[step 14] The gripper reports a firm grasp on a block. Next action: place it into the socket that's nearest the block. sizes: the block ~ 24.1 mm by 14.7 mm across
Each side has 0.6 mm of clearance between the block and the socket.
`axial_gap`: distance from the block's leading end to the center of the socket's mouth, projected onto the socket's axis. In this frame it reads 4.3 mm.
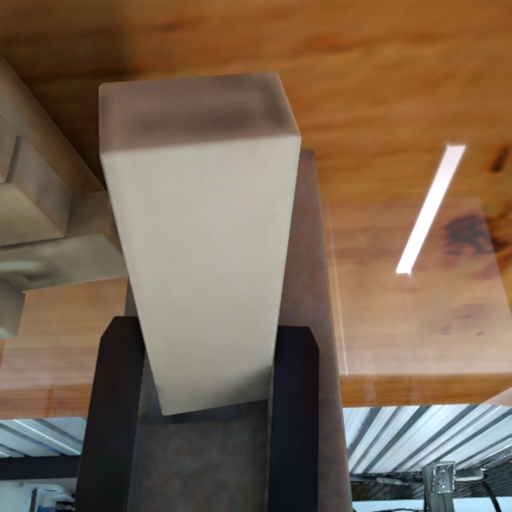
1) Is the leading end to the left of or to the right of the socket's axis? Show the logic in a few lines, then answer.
Leading end at (211, 378), socket at (193, 388)
Gap along the axis ≈ 4.3 mm
Pushed straight in, it lands at (216, 383)
Its miss has a component of 22.6 px to the right
Scale that way ≈ 4.04 px/mm
Offset = 22.6 / 4.04 = 5.6 mm
=> Right
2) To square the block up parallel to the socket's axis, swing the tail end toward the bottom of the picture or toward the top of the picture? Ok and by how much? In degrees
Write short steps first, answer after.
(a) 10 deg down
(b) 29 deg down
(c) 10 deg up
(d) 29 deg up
Leading end at (211, 378)
50 mm back along its center line: (203, 238)
If it were straight, that would be at (131, 287)
The difference has a component of 49.3 px toward the top of the picture
At about 5.62 px/mm, that's 49.3 / 5.62 = 8.8 mm
Its tail end leans asin(8.8 / 50) = 10° that way, so its leading end points toward the bottom of the picture
=> a
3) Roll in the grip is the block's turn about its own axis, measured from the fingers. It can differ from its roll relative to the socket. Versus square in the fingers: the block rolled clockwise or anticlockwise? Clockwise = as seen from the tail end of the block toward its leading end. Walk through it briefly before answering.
Across its leading end, its midline runs from (159, 386) to (262, 370)
Square in the fingers, that would run from (160, 378) to (263, 379)
So it's rolled about 10° anticlockwise
=> Anticlockwise
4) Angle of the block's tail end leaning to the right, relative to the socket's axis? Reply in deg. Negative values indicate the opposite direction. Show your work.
Leading end at (211, 378)
50 mm back along its center line: (203, 238)
If it were straight, that would be at (131, 287)
The difference has a component of 64.5 px to the right
At about 6.11 px/mm, that's 64.5 / 6.11 = 10.6 mm
Its tail end leans asin(10.6 / 50) = 12° that way, so its leading end points to the left
=> +12
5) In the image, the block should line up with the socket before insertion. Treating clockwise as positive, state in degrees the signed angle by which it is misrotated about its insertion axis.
-10°
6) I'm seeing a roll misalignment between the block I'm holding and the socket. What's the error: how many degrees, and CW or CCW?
10° CCW
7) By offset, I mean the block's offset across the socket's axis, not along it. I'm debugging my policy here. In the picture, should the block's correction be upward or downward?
Downward
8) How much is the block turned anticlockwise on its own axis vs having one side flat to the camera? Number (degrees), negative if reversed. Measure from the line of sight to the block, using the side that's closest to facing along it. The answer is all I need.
+5
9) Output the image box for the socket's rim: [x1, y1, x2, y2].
[140, 352, 245, 426]
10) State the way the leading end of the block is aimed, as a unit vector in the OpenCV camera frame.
[-0.04, 0.63, 0.78]
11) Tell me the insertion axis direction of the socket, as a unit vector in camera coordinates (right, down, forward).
[0.18, 0.48, 0.86]
